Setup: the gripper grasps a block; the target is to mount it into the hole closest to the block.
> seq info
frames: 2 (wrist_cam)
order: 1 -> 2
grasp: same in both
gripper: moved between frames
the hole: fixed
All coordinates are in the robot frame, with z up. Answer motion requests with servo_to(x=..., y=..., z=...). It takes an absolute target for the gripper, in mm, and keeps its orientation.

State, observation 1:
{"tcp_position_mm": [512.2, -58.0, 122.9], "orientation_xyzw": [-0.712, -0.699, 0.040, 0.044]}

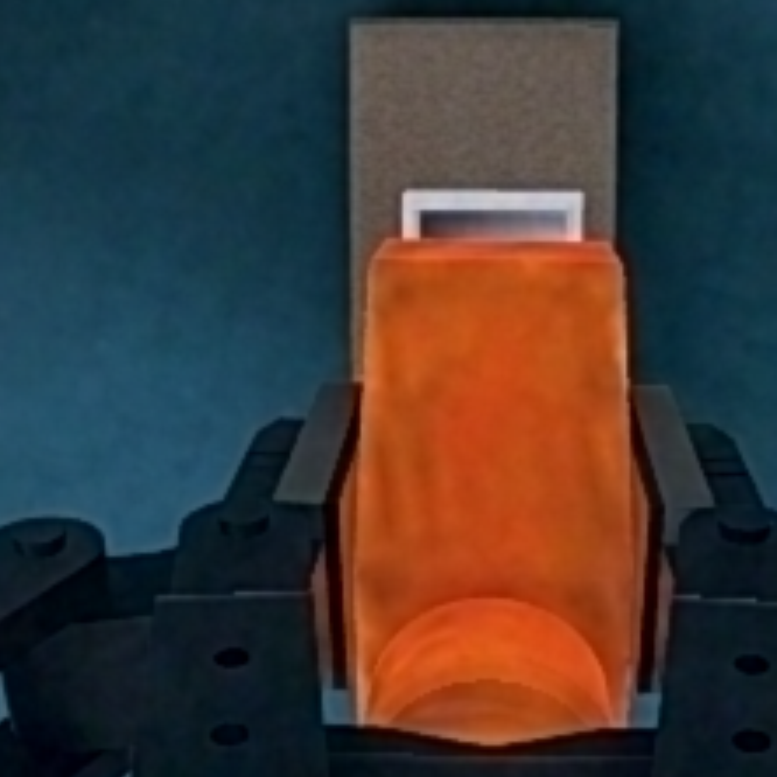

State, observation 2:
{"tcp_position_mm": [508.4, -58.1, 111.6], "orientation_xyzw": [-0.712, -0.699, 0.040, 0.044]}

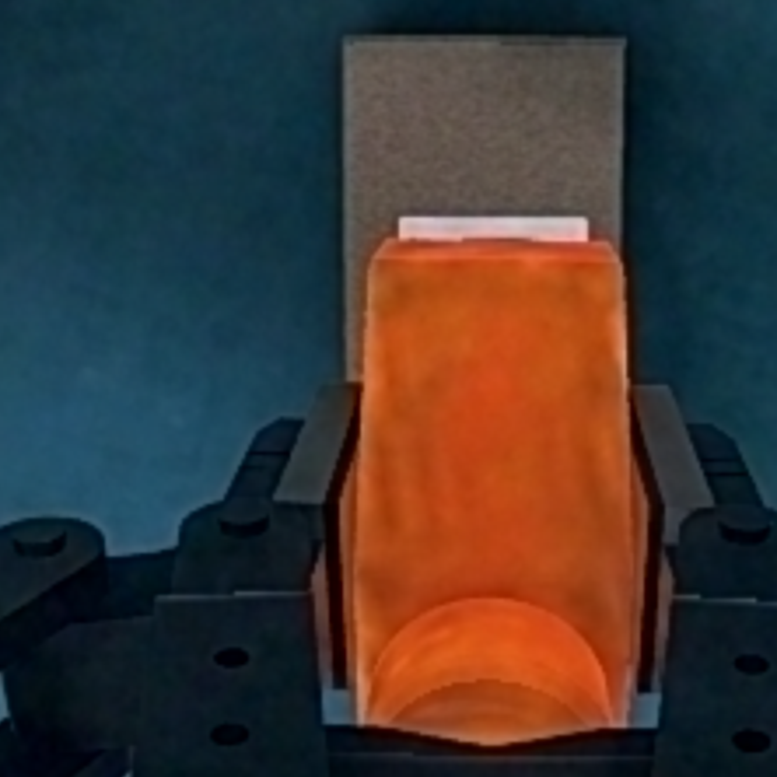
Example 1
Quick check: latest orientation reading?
[-0.712, -0.699, 0.040, 0.044]
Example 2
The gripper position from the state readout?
[508.4, -58.1, 111.6]
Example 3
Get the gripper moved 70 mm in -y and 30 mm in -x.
servo_to(x=478.4, y=-128.1, z=111.6)
